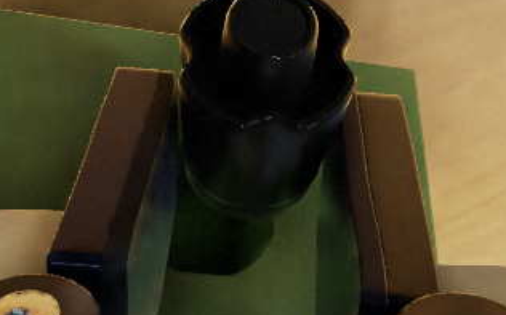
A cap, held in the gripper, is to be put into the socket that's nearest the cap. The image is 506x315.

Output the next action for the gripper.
Tilt the cap's tail end 13° to the right and 3° toward the bottom of the picture, pivoting on its leading end. Move the cap 2 mm to the left. Then guide it straight in.
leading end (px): (248, 163)
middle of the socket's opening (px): (202, 202)
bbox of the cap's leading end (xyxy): [185, 109, 312, 221]
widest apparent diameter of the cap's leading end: 129 px
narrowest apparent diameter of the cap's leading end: 112 px
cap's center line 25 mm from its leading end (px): (268, 43)
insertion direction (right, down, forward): [-0.25, 0.46, 0.85]
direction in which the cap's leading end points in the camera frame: [-0.03, 0.52, 0.85]
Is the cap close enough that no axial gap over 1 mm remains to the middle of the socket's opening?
no
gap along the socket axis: 14 mm
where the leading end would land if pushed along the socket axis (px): (218, 205)
